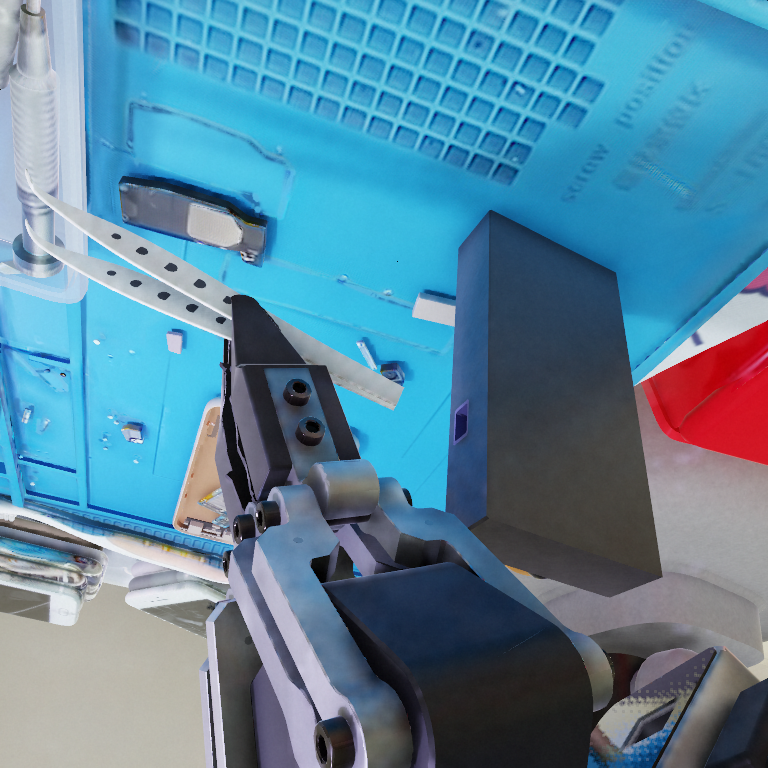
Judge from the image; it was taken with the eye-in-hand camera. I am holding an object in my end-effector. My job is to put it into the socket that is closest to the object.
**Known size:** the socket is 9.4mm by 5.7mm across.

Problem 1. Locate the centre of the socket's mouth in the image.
(461,422)
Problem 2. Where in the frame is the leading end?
(398,398)
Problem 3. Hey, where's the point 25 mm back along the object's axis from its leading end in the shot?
(311,355)
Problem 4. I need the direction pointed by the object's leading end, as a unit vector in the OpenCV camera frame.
[0.89, 0.45, 0.02]
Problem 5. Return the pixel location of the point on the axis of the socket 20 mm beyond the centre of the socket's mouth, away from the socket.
(394,396)
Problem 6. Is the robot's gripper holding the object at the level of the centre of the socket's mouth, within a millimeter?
No
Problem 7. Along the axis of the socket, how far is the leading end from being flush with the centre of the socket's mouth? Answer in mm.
18.8 mm
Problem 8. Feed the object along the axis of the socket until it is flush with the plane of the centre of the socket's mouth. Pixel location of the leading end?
(461,422)
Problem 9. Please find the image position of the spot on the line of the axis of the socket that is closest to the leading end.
(398,398)
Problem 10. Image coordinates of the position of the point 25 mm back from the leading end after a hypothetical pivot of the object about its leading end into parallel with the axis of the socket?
(309,364)
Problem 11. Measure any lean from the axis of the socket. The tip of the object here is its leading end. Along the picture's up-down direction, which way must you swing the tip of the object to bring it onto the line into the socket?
Upward
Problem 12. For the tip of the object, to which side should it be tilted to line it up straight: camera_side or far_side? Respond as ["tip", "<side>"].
["tip", "far_side"]
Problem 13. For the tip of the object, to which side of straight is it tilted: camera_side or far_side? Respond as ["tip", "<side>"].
["tip", "camera_side"]
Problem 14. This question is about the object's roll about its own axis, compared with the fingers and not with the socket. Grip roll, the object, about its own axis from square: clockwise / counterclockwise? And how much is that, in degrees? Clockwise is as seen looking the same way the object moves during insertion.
1° counterclockwise
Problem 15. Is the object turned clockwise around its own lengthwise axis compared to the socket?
No
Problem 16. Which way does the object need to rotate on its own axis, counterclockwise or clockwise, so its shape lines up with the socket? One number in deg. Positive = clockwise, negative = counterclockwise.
9
